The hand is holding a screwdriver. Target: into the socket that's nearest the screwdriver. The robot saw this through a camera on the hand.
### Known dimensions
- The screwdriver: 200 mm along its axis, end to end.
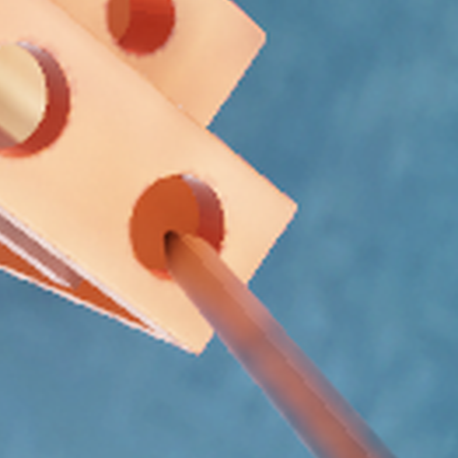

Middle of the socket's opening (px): [179, 227]
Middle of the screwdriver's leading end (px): [170, 237]
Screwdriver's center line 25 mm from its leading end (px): [228, 307]
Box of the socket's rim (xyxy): [131, 175, 225, 279]
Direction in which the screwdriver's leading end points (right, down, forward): [-0.31, -0.45, 0.84]
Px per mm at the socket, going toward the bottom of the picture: 8.4
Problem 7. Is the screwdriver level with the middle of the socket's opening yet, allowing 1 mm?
Yes
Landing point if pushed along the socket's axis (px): [168, 236]
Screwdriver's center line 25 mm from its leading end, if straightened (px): [267, 269]
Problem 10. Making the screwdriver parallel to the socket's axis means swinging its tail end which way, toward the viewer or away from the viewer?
Away
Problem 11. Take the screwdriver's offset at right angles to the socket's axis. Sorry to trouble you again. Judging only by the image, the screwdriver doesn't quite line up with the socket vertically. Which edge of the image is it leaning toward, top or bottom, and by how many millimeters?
Bottom, 1.4 mm
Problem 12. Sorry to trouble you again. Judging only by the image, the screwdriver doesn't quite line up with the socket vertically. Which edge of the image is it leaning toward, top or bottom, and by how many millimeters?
Bottom, 1.4 mm
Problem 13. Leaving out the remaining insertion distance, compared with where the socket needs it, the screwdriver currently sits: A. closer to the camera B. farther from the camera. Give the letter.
A
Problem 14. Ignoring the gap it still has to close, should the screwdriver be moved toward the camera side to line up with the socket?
No
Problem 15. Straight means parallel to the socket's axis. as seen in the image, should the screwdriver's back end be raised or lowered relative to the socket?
it should be raised.
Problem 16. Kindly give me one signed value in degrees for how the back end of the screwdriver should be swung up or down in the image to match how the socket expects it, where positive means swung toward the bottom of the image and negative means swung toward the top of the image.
-12°
